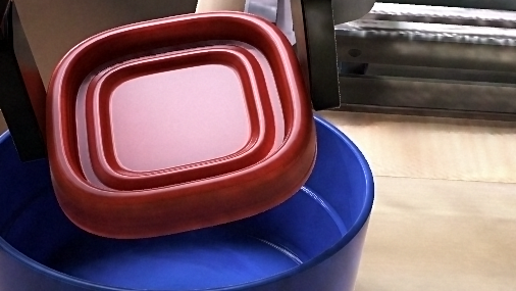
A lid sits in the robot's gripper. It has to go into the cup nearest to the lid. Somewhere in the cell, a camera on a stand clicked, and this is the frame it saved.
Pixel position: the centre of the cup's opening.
(177, 172)
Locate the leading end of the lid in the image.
(176, 126)
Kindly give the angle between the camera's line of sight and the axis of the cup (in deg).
58.5
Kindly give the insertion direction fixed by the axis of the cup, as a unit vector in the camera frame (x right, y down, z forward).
[-0.07, 0.88, 0.47]
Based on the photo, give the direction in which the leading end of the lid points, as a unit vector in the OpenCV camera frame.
[0.05, 0.69, 0.72]
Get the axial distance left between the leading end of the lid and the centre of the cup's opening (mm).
15
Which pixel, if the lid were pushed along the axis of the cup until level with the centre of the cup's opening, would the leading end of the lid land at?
(176, 175)
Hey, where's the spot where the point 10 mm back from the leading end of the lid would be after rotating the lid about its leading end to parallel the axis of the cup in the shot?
(176, 93)
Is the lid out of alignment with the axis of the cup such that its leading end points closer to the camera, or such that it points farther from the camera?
farther
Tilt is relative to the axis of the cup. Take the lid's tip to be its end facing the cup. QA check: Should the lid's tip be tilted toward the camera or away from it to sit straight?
The tip should be tilted 17.5° toward the camera.
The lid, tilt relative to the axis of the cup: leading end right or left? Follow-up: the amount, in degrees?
8.5° right
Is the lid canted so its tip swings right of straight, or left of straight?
Right
